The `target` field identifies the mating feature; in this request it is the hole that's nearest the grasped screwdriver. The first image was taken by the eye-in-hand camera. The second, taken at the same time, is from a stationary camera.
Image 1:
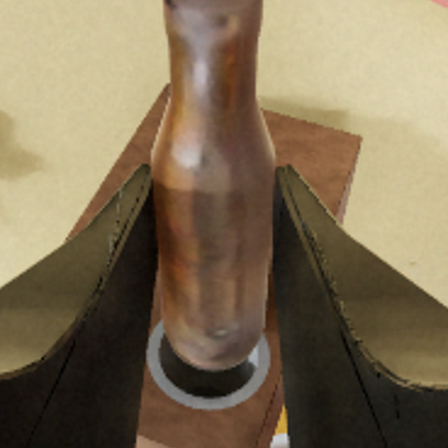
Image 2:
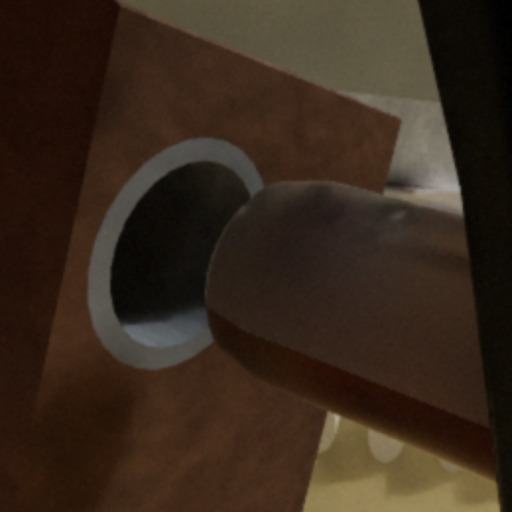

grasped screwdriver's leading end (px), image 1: (213, 335)
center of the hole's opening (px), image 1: (208, 353)
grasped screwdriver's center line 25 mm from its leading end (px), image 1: (213, 257)
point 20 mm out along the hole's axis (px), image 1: (213, 296)
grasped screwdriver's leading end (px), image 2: (255, 265)
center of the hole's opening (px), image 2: (191, 255)
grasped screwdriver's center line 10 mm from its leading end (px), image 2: (338, 293)
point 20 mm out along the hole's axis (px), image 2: (340, 312)
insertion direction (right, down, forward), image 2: [-0.86, -0.26, 0.45]
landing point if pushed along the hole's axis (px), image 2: (186, 239)
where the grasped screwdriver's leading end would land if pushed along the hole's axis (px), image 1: (211, 361)
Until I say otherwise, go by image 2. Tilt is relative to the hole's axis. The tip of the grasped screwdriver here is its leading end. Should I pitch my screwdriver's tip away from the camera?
Yes.
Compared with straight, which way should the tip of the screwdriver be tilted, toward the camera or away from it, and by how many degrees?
Away from the camera, 3°
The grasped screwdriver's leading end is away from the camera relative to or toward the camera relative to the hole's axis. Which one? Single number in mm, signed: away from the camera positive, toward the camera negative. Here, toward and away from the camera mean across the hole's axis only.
-1.7
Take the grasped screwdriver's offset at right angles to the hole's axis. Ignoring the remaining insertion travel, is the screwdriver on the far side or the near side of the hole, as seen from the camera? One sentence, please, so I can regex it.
It is on the near side.
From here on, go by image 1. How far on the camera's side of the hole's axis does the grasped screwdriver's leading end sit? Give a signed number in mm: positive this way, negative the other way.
2.1
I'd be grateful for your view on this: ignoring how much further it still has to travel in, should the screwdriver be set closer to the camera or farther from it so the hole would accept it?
farther
